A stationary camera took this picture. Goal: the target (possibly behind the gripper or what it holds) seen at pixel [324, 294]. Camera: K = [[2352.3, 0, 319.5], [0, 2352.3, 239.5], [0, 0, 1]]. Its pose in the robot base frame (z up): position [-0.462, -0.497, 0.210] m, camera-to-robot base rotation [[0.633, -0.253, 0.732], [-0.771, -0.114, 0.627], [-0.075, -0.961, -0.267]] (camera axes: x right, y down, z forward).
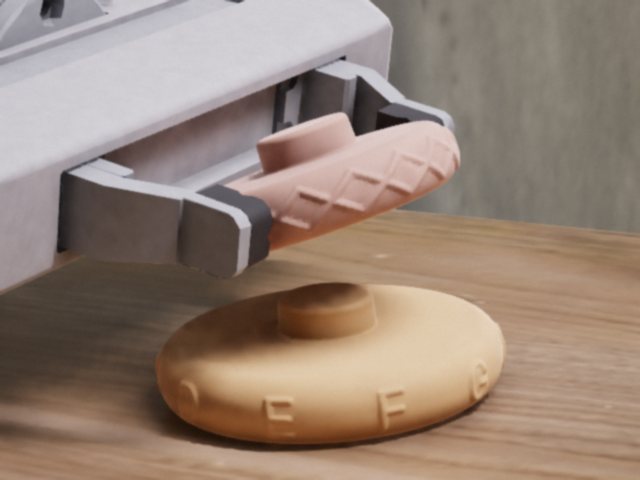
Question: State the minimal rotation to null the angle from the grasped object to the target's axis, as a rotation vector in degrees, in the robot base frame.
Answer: [17, 3, 0]
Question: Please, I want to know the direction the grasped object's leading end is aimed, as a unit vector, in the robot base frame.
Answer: [0.05, -0.29, -0.96]
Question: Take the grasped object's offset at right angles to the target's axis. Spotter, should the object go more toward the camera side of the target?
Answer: Yes
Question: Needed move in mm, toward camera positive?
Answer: 5.4 mm
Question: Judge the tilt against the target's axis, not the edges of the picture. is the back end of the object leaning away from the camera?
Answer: yes
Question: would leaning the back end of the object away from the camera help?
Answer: no
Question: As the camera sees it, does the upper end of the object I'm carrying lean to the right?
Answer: No
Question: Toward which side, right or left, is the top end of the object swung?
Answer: left
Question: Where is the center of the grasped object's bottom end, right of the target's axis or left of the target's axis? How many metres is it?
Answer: Right, 0.0035 m
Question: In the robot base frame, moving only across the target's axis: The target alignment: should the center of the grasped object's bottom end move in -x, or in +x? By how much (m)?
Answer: -x, 0.0064 m
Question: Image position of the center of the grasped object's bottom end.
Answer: x=332, y=219
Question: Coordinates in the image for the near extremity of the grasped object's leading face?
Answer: x=328, y=235
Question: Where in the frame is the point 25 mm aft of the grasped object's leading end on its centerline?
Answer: x=301, y=131
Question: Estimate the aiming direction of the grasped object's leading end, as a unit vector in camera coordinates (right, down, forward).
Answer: [0.33, 0.94, 0.11]
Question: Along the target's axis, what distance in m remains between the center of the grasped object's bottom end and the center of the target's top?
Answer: 0.0195 m
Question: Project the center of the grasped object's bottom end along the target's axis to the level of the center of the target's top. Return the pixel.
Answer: x=337, y=288
